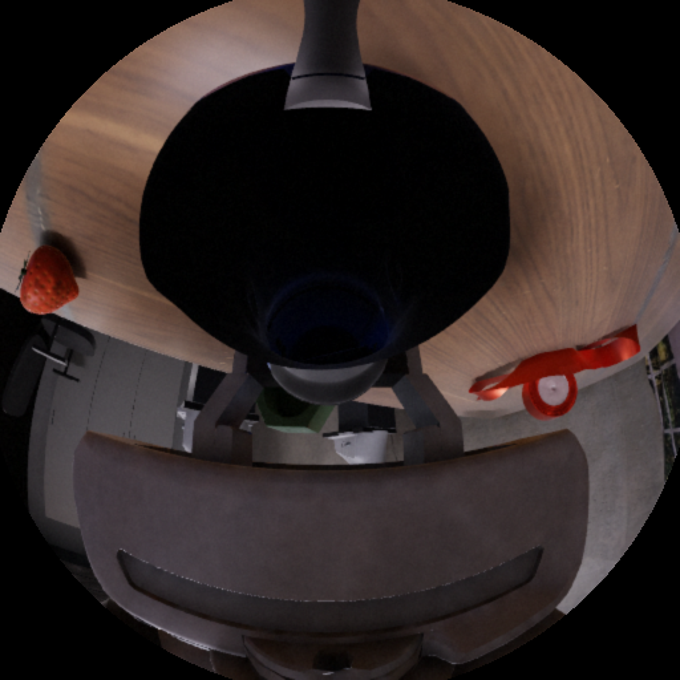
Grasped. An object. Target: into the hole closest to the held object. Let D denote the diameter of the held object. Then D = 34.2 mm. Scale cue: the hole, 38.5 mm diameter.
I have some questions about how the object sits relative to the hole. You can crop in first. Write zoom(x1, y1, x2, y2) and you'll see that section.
zoom(140, 170, 530, 560)
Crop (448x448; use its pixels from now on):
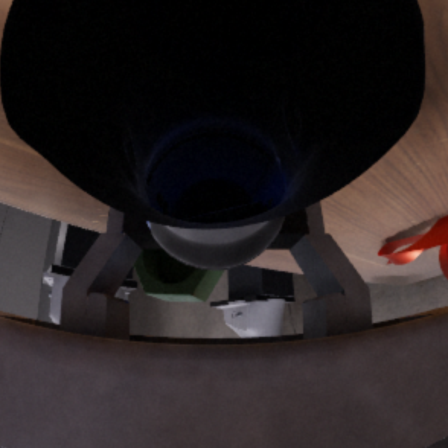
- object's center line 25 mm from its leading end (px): [215, 217]
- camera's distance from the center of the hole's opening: 17.8 cm
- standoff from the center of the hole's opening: 52.5 mm

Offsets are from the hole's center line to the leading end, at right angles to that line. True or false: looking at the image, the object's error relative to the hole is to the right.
True
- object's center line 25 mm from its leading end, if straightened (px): [203, 201]

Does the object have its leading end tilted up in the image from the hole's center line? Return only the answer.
yes

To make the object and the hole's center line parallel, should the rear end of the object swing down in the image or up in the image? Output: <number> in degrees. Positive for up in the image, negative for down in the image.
13
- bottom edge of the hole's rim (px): [168, 284]

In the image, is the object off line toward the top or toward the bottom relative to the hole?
Toward the bottom
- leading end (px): [215, 227]

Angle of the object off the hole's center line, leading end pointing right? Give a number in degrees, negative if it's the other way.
-10

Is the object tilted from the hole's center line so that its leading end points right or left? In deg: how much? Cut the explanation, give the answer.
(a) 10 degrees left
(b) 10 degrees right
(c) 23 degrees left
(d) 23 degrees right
a
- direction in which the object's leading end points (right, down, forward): [-0.05, 0.24, 0.97]
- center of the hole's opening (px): [170, 253]
